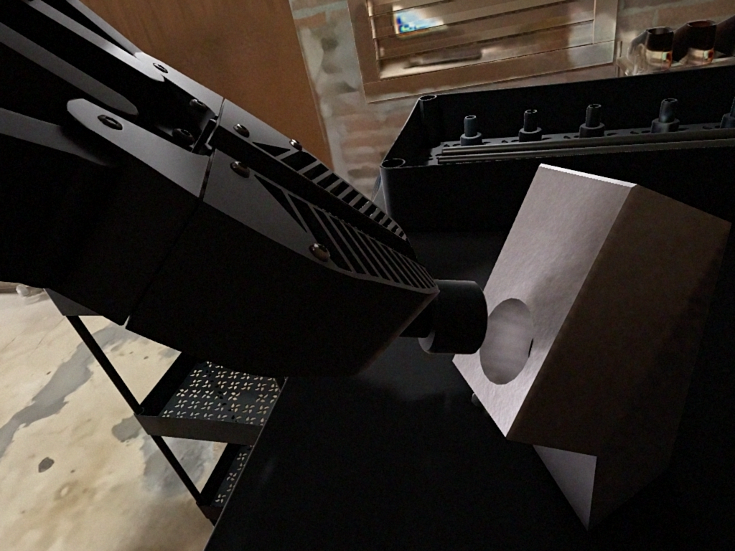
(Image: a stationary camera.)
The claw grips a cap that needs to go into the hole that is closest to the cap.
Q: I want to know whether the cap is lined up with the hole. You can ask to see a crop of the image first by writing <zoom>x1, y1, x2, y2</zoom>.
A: <zoom>400, 220, 630, 450</zoom>
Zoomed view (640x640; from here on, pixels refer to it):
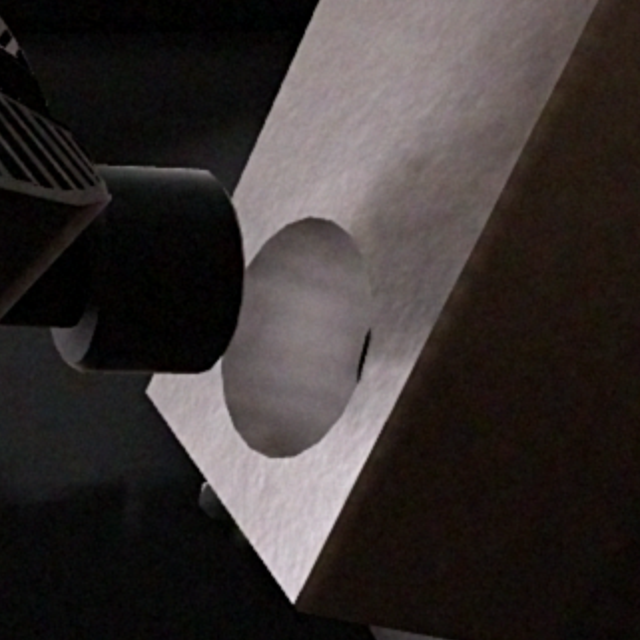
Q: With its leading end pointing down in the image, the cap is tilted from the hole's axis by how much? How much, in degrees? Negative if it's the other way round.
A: -13
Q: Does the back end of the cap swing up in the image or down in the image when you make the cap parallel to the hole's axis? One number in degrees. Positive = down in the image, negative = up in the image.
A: -13
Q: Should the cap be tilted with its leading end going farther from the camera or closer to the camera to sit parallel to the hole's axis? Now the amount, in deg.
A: Farther, 6 degrees
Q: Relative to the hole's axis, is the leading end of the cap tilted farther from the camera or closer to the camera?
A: Closer
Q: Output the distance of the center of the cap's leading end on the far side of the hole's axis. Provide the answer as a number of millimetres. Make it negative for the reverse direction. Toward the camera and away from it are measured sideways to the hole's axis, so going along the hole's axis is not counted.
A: -2.8
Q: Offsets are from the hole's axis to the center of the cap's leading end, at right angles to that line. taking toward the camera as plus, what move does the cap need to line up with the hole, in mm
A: -2.8 mm
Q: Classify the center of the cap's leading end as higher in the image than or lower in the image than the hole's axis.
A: Higher
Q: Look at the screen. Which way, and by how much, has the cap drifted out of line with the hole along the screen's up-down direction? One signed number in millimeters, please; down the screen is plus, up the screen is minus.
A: -4.2 mm
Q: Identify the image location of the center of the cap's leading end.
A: (205, 270)
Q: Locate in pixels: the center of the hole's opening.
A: (290, 335)
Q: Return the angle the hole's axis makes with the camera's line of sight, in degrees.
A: 56 degrees
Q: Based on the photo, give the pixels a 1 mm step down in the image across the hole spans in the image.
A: 9.5
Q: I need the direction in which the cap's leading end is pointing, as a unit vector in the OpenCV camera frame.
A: [0.98, 0.04, 0.18]
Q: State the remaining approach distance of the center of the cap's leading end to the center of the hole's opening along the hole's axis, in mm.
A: 13.2 mm
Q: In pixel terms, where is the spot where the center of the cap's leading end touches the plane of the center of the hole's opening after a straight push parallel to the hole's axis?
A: (315, 300)
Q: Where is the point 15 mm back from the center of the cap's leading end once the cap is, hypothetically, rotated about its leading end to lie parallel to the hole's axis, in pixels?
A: (72, 234)
